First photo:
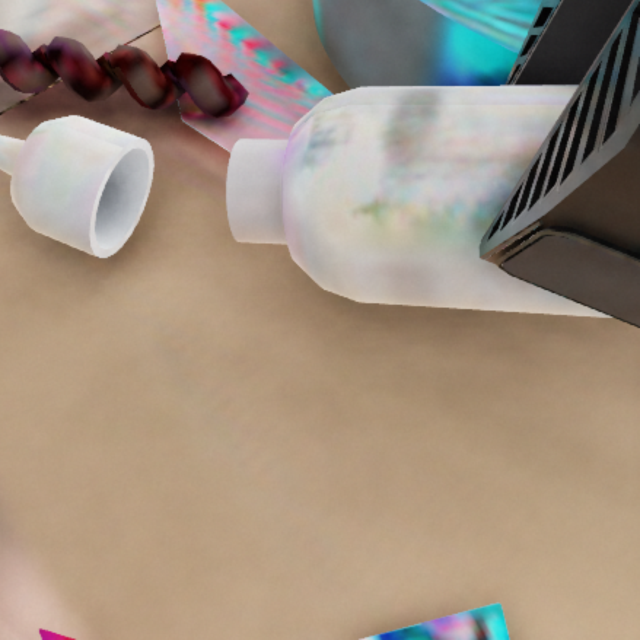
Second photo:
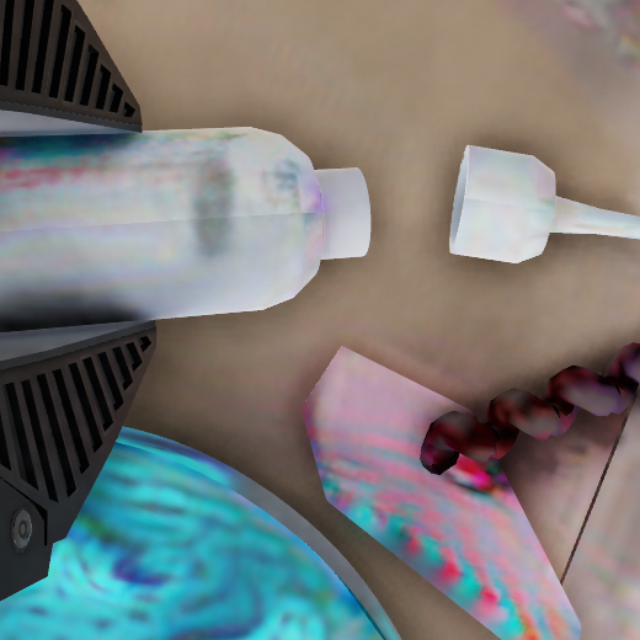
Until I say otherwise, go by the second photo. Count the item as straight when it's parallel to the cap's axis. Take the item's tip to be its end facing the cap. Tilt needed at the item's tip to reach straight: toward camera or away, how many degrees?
Toward, 13°
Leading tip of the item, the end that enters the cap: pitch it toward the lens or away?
Toward the lens
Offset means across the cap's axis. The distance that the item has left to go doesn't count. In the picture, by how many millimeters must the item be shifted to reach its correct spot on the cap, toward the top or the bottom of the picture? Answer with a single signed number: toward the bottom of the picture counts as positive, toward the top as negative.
-5 mm
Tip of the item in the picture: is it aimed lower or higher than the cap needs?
higher
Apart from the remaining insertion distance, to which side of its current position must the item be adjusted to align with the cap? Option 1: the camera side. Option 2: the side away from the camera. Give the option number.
2
